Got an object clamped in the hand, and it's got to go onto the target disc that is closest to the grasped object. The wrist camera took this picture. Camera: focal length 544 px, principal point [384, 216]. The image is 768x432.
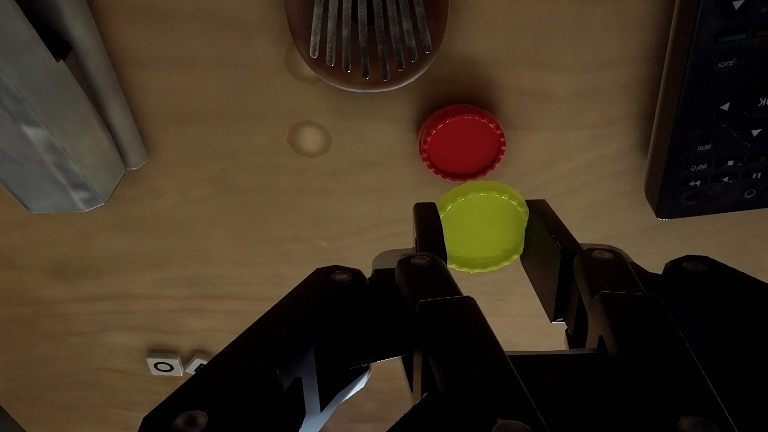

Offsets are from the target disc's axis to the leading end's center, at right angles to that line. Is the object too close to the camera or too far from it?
Too close
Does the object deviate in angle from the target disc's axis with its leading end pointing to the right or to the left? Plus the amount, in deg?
2 degrees left
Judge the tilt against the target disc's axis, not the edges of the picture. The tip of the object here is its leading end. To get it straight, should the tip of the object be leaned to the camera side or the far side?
Lean it 6° to the camera side.
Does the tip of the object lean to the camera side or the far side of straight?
It leans to the far side, by 6°.
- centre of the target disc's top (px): [463, 149]
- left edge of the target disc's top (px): [422, 157]
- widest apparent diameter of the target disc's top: 85 px
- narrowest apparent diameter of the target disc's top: 68 px
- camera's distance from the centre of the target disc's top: 21.1 cm
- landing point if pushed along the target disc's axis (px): [464, 141]
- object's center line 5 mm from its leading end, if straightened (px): [480, 233]
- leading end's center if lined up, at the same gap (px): [477, 230]
